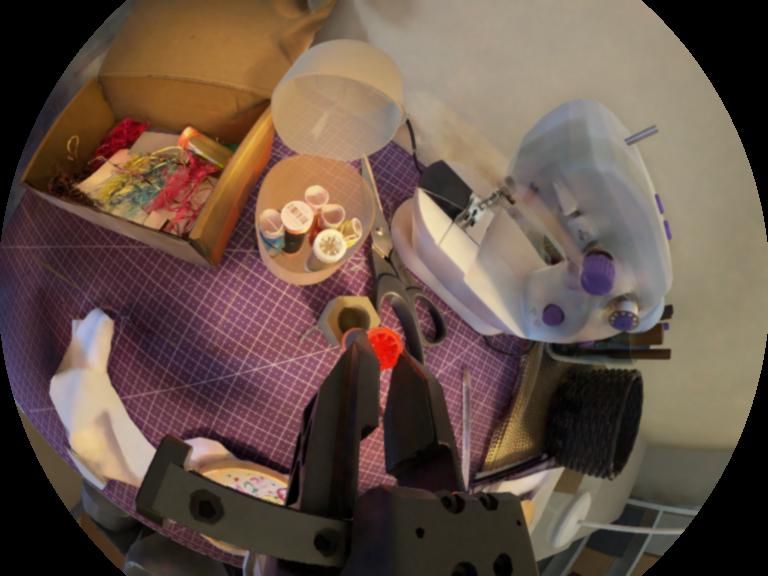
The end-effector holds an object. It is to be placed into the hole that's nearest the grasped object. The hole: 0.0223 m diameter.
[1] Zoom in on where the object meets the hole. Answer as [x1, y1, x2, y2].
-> [270, 270, 420, 420]
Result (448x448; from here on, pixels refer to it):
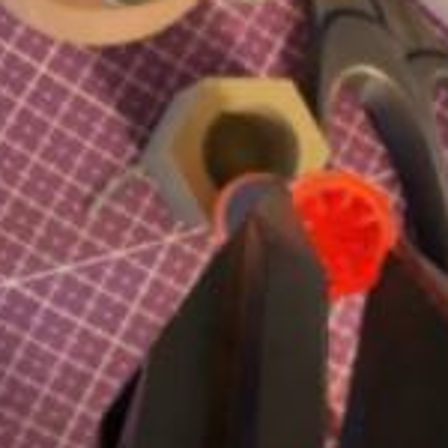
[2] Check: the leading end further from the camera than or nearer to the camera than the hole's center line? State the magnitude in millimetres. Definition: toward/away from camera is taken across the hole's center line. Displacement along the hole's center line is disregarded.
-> nearer, 0.3 mm
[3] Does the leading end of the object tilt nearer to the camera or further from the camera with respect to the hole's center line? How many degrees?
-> further, 6°
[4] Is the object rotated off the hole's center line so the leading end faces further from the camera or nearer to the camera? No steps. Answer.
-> further
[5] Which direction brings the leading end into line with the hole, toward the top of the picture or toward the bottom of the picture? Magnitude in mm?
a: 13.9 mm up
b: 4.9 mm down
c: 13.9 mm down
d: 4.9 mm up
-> a
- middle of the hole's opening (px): [252, 152]
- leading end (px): [257, 217]
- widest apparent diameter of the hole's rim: 103 px
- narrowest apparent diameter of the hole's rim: 97 px
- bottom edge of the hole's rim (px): [252, 203]
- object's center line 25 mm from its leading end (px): [285, 224]
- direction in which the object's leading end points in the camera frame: [-0.30, 0.15, 0.94]
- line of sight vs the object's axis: 12°
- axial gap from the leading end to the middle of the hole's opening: 5.1 mm
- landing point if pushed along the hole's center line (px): [250, 216]
